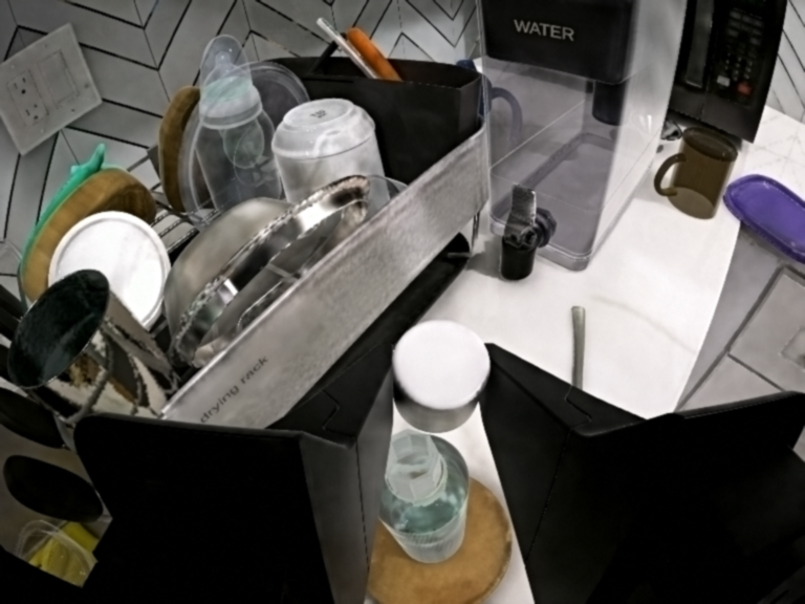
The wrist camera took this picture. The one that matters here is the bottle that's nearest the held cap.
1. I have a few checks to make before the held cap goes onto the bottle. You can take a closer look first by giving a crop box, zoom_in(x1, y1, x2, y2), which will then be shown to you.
zoom_in(300, 290, 570, 560)
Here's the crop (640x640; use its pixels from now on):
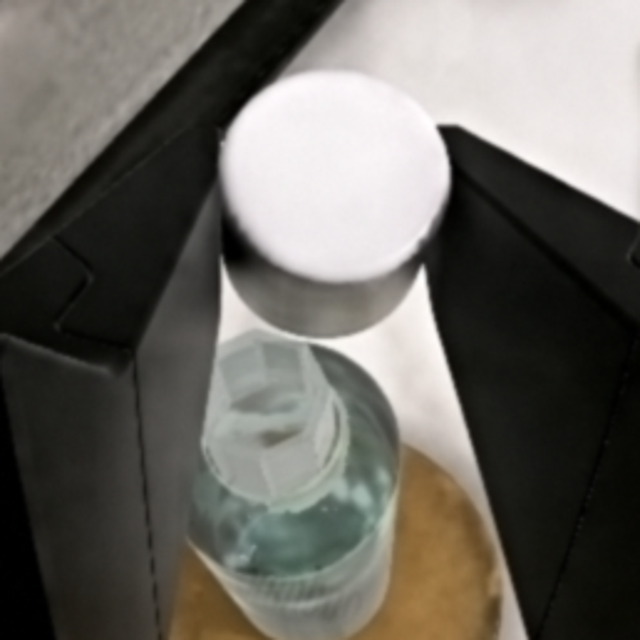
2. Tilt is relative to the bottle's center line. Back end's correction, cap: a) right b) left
b
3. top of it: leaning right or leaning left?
right
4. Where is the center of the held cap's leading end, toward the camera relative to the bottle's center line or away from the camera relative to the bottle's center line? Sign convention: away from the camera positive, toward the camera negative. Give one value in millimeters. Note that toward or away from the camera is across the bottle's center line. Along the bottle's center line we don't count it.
10.7
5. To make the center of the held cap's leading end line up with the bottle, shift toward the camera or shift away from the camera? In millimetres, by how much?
toward, 10.7 mm
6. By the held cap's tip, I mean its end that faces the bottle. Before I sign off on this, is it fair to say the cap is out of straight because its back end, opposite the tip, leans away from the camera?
No
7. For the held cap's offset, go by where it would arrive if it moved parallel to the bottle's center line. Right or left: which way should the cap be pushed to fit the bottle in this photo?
It should be pushed to the left.
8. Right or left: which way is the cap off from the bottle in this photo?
It's off to the right.
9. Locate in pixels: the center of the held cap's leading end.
(322, 242)
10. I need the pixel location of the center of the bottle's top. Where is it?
(258, 393)
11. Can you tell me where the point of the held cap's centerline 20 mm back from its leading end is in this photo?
(335, 172)
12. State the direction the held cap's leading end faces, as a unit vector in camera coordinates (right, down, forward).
[0.01, 0.53, 0.85]
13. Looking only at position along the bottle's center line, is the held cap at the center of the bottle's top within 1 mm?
no
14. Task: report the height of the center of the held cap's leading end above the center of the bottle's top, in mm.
16.1 mm
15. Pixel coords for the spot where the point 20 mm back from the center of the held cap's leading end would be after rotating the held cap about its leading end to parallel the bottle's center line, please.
(312, 142)
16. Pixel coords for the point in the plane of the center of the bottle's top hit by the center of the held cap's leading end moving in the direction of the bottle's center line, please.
(327, 302)
